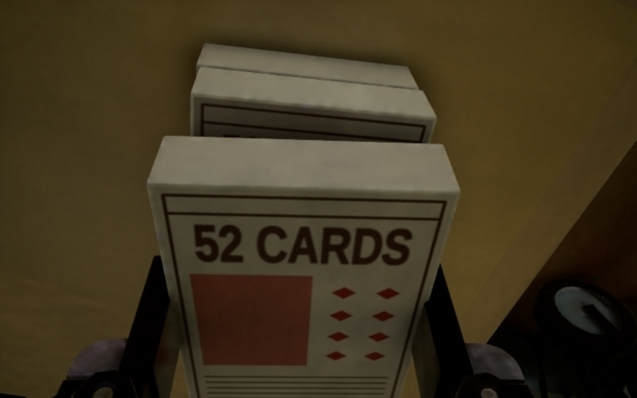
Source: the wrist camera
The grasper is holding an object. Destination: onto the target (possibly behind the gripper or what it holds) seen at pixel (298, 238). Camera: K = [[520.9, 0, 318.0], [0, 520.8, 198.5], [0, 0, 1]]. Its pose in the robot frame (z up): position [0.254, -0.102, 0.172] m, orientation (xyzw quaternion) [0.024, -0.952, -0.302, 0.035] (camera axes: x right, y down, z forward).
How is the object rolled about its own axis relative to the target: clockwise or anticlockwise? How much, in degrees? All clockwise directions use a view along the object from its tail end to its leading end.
anticlockwise, 5 degrees
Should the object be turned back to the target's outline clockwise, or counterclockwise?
clockwise
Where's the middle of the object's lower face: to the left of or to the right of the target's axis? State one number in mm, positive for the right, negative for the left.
0.1
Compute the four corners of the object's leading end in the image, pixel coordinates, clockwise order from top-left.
(163, 134), (444, 142), (390, 360), (199, 358)
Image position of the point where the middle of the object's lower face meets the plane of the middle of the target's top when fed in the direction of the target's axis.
(298, 239)
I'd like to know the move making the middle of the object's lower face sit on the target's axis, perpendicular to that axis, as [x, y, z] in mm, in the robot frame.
[0.1, -0.2, 0.0]
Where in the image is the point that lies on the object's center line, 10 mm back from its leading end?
(299, 297)
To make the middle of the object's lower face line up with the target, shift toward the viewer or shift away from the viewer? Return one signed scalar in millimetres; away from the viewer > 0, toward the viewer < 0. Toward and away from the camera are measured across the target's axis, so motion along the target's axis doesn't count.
-0.3
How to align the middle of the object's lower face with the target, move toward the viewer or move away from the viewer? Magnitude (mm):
toward, 0.3 mm
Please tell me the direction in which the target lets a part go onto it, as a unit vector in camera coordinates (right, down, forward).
[-0.05, -0.58, 0.81]
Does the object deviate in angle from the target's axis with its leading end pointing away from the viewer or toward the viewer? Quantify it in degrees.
toward, 5 degrees
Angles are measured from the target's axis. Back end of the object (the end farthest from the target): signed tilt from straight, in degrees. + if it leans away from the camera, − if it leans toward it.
5°
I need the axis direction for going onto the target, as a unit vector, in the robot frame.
[0.00, 0.00, -1.00]
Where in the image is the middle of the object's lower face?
(299, 270)
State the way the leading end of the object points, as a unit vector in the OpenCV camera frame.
[-0.03, -0.64, 0.77]
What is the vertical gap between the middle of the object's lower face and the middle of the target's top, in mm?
13.9 mm
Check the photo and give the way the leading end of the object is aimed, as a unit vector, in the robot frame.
[-0.02, -0.08, -1.00]
